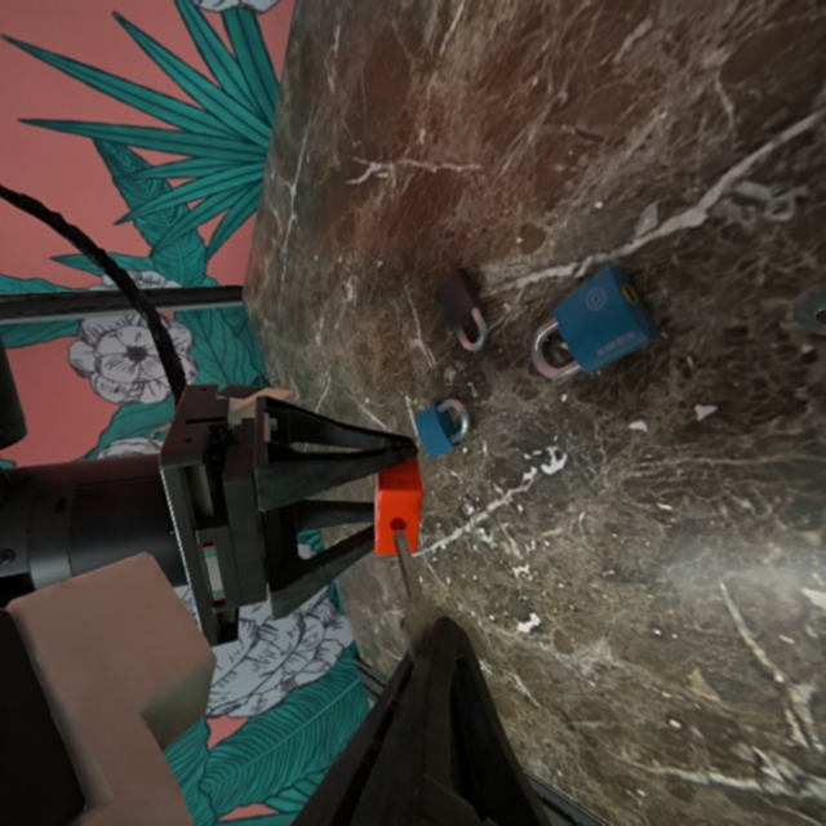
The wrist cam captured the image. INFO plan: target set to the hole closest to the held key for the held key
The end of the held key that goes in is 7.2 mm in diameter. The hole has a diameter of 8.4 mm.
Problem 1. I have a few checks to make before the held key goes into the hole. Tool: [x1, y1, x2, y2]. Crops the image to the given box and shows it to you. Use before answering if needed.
[340, 480, 480, 620]
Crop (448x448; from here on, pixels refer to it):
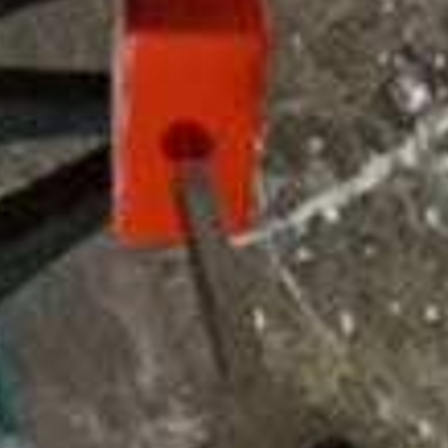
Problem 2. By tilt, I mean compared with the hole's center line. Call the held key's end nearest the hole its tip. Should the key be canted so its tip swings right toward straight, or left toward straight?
Right
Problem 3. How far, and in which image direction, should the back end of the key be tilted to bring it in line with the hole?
10° to the left
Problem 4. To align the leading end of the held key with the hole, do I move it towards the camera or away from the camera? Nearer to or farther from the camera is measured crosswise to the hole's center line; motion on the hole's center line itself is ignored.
away
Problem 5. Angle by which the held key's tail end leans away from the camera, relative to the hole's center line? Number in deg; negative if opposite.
16
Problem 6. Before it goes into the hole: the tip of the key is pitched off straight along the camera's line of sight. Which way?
Toward the lens
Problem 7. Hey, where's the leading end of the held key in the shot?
[186, 163]
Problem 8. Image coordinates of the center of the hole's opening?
[188, 142]
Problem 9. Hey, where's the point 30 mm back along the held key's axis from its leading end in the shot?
[247, 390]
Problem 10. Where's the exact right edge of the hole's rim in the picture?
[217, 139]
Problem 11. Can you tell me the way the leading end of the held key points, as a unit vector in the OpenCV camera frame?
[-0.26, -0.66, 0.71]
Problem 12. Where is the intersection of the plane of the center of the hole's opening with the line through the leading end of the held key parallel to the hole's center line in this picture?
[183, 112]
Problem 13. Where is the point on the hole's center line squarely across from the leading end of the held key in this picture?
[192, 194]
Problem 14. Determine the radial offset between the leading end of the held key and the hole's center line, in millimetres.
5.6 mm
